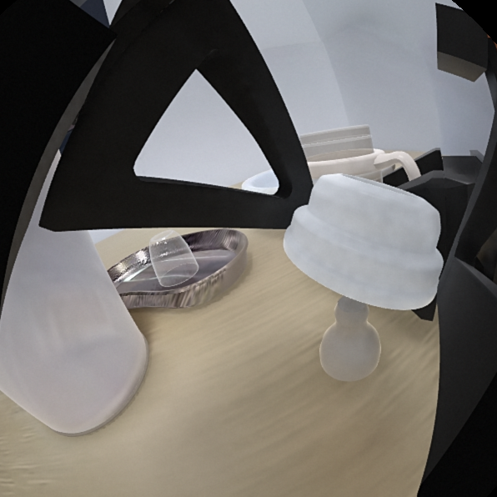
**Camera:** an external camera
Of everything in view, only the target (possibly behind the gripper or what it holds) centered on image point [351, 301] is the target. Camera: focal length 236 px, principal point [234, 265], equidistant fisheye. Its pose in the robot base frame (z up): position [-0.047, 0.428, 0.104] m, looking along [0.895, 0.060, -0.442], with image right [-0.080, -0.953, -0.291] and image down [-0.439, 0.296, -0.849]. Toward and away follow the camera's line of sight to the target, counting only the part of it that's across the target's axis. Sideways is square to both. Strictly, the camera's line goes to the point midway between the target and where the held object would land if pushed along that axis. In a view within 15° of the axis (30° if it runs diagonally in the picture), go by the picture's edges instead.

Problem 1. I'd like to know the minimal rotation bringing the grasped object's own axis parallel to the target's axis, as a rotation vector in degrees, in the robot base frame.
[-21, 3, 0]
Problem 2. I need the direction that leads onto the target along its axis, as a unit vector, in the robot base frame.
[0.00, 0.00, -1.00]
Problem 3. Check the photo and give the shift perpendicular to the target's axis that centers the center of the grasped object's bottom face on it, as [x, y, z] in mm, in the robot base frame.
[-2.3, 5.6, 0.0]
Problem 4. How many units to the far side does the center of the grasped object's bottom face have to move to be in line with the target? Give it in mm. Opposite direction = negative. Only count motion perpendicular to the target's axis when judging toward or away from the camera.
-4.8
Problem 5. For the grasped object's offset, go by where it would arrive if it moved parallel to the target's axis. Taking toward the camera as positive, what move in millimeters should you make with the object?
4.8 mm
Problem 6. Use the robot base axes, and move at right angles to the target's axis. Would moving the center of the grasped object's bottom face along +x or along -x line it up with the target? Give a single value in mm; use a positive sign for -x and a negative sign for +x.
2.3
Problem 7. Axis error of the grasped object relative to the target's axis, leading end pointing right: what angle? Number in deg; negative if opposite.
-20
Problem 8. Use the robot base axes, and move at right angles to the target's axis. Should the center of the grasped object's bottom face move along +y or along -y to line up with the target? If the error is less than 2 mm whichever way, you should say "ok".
+y
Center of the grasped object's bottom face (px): [362, 259]
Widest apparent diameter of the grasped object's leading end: 160 px
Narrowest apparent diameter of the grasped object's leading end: 64 px
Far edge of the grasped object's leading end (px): [356, 234]
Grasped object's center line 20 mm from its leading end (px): [379, 197]
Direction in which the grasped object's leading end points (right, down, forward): [-0.08, 0.87, 0.48]
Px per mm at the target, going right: 2.9
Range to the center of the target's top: 8.1 cm
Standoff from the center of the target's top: 12.8 mm
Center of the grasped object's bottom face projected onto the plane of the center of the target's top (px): [362, 292]
